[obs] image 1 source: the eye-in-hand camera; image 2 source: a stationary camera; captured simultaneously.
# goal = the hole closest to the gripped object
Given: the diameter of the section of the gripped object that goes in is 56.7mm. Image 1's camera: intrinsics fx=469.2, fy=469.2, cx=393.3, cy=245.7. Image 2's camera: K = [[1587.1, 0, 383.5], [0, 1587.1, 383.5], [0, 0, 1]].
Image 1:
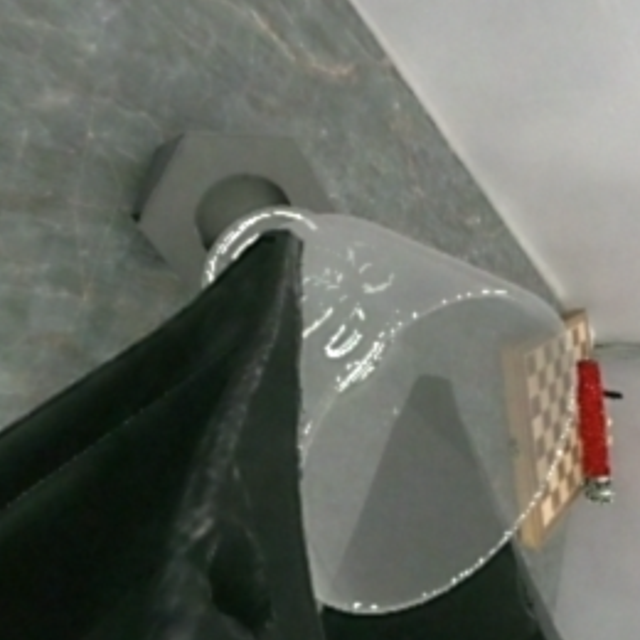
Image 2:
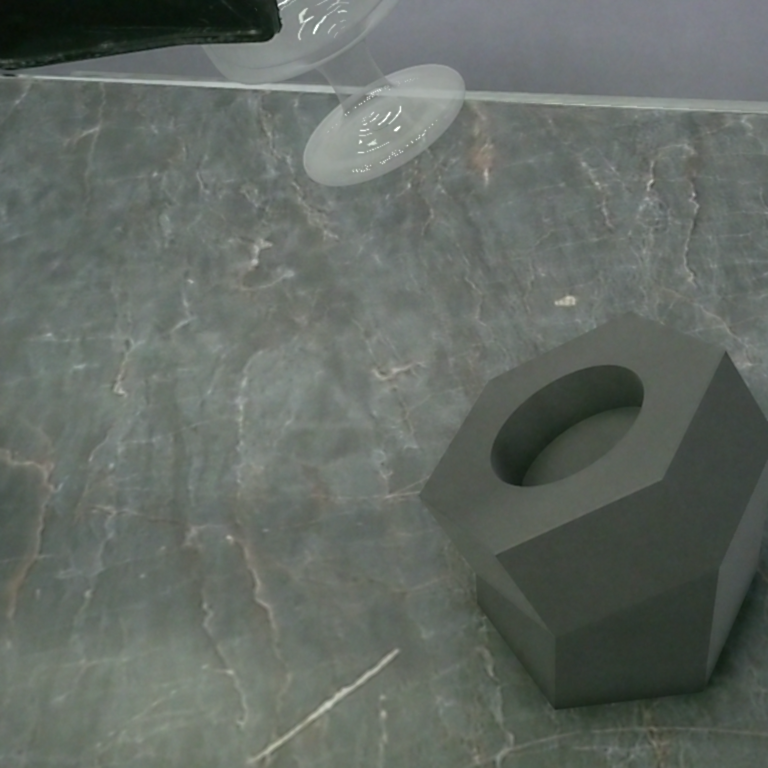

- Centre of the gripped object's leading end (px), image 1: [278, 276]
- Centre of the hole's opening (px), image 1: [246, 221]
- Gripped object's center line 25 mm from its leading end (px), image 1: [300, 298]
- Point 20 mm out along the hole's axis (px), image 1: [250, 228]
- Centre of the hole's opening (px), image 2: [565, 424]
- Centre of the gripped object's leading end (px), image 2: [386, 130]
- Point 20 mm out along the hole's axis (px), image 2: [537, 382]
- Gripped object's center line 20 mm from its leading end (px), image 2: [356, 79]
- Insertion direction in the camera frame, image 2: [0.53, 0.72, 0.45]
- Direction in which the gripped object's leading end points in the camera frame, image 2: [0.47, 0.70, 0.54]
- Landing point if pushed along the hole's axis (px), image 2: [572, 411]
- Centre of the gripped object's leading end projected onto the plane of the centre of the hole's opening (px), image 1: [240, 212]
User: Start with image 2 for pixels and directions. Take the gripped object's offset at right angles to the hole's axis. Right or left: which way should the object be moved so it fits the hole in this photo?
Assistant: left
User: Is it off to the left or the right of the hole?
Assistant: right
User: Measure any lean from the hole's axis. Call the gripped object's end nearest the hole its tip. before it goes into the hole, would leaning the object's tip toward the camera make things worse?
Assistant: no
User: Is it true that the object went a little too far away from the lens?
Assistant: Yes
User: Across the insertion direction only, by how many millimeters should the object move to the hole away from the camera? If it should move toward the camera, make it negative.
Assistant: -5 mm
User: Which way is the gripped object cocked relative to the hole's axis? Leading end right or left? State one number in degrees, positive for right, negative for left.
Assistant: -2
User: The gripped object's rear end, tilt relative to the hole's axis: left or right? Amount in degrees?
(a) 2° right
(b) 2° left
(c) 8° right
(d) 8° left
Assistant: a
